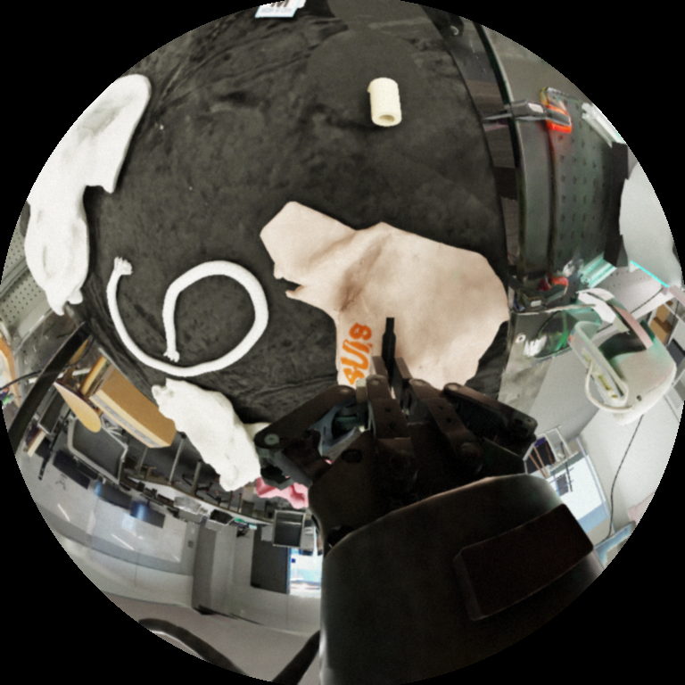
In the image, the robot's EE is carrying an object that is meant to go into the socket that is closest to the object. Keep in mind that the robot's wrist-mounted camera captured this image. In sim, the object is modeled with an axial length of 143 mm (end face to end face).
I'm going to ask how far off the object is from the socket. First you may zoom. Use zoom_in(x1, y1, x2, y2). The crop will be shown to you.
zoom_in(240, 10, 620, 390)
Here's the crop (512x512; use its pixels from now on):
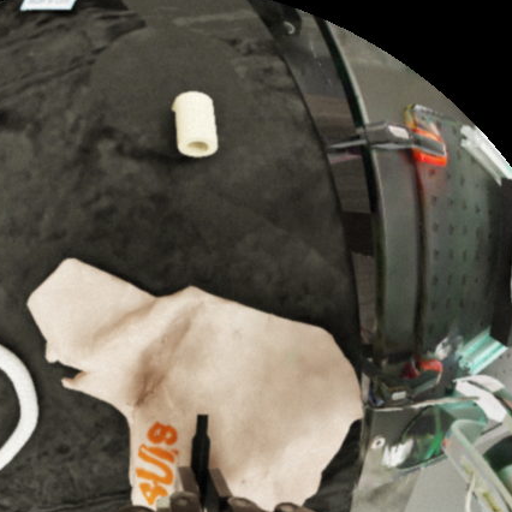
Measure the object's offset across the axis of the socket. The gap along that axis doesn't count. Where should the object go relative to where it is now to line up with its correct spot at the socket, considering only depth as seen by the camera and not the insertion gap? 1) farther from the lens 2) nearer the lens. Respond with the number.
2
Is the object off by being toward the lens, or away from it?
Away from the lens, 6.3 mm.
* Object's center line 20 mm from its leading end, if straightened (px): (200,451)
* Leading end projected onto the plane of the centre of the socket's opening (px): (198,153)
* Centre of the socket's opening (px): (197,147)
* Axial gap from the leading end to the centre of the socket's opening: 140.8 mm
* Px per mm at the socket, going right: 2.0
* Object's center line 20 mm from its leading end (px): (200,452)
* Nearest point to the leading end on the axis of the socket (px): (202,416)
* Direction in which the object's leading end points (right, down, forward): [0.01, -0.96, -0.27]
